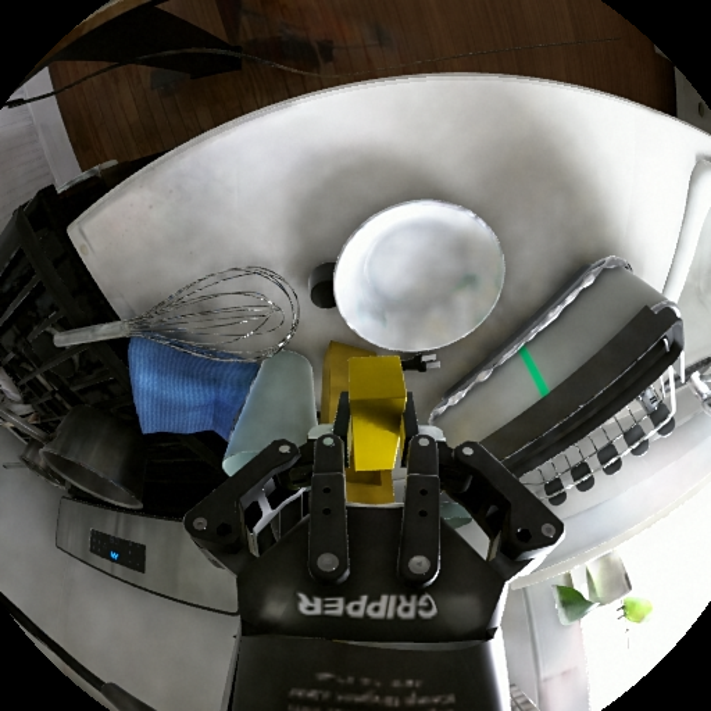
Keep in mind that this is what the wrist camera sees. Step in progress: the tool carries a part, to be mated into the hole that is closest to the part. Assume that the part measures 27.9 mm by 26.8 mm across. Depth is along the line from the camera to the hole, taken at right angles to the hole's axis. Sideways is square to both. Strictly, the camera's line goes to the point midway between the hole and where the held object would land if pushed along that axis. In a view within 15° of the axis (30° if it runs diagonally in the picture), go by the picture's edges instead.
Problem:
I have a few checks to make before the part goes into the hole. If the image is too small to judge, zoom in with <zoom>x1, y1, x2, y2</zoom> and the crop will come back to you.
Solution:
<zoom>330, 330, 510, 510</zoom>
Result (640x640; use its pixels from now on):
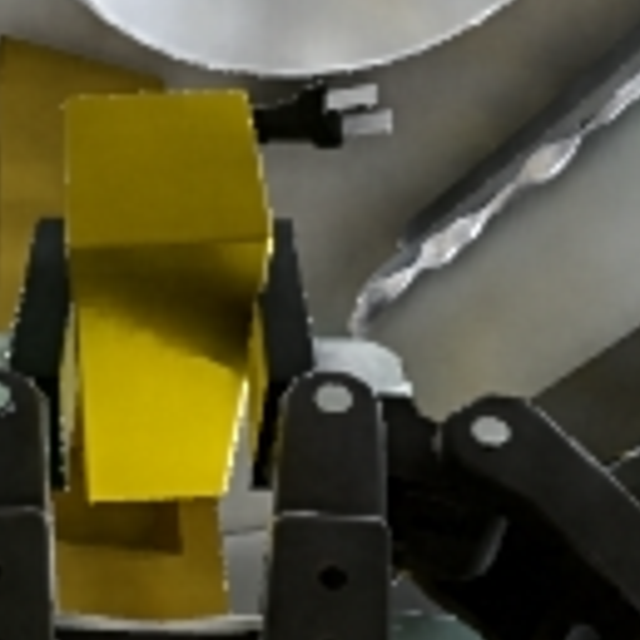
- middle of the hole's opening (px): (116, 485)
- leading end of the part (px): (152, 437)
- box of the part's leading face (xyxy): [82, 373, 226, 504]
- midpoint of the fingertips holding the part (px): (162, 270)
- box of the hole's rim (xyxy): [51, 415, 183, 554]
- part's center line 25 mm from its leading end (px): (154, 374)
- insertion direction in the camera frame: [-0.37, 0.68, 0.63]
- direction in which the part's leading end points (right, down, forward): [0.03, 0.71, 0.70]
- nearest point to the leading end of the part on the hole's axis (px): (154, 446)
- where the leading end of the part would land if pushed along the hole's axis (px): (114, 476)
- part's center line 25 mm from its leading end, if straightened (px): (209, 374)
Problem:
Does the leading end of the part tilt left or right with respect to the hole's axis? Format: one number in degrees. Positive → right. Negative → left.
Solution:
17
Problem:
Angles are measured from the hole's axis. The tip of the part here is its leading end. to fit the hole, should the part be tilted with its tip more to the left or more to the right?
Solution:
left
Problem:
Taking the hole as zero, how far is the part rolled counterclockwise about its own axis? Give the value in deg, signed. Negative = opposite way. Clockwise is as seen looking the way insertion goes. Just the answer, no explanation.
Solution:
0
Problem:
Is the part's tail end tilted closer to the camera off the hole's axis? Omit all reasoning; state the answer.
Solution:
yes
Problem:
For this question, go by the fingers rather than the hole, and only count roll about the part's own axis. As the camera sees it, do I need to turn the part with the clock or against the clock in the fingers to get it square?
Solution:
with
